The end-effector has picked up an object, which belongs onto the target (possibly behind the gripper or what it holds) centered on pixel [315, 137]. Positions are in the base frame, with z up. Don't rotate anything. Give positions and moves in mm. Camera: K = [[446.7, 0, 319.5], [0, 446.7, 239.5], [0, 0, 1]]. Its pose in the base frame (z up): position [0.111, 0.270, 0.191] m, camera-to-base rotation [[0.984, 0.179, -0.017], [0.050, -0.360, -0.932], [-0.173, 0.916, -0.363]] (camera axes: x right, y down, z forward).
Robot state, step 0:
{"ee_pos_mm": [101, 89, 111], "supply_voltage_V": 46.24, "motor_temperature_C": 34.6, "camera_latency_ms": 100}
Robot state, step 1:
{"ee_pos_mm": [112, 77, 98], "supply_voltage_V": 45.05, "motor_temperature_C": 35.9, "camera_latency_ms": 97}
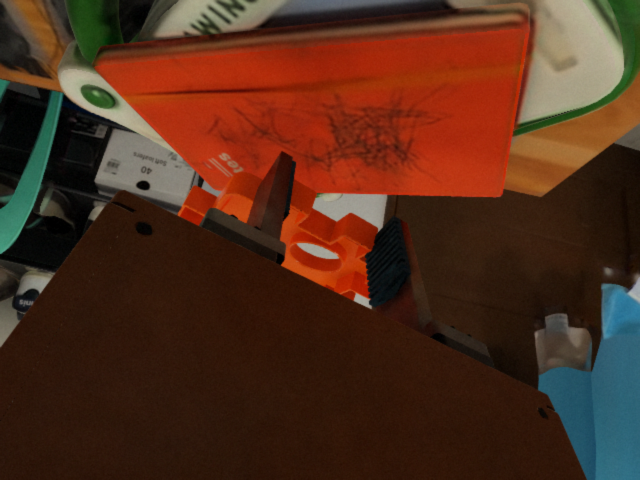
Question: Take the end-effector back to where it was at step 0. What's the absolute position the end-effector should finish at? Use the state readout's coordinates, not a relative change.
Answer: [101, 89, 111]
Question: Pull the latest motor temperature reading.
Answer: 35.9 C
